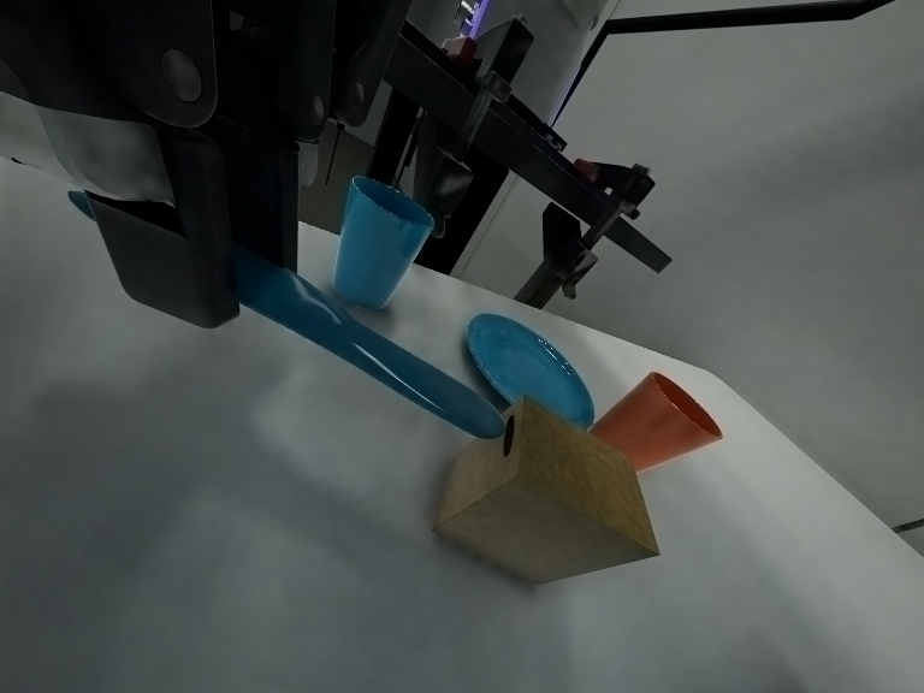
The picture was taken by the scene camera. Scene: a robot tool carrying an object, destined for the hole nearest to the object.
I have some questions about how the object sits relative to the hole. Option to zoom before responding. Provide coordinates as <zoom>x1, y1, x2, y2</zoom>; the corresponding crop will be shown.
<zoom>350, 290, 600, 540</zoom>
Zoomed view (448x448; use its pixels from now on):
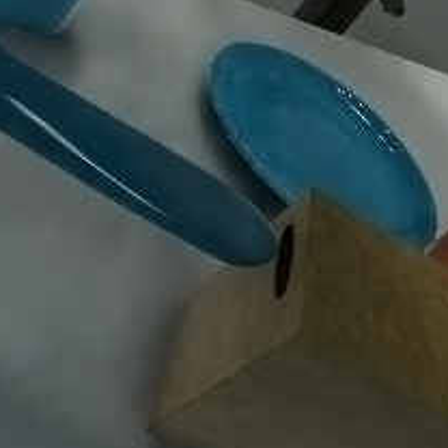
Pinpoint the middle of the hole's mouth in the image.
(284, 259)
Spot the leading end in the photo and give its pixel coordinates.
(274, 251)
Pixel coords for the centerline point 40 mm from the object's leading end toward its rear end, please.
(34, 109)
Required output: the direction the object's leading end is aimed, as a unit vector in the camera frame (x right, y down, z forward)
[0.84, 0.52, 0.11]
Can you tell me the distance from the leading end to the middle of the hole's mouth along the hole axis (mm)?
3.2 mm
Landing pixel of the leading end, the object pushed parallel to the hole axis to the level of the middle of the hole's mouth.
(292, 261)
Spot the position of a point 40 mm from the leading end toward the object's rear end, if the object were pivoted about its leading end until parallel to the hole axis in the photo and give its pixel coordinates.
(33, 110)
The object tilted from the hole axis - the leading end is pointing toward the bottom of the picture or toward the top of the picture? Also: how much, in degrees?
0°
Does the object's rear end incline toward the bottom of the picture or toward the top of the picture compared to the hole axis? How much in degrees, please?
0°
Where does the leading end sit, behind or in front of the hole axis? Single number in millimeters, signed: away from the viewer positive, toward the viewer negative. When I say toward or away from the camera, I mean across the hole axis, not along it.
-3.1
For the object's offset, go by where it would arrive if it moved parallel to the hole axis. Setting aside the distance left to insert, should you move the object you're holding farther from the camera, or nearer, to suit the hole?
Farther
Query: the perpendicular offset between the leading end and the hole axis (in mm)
3.1 mm
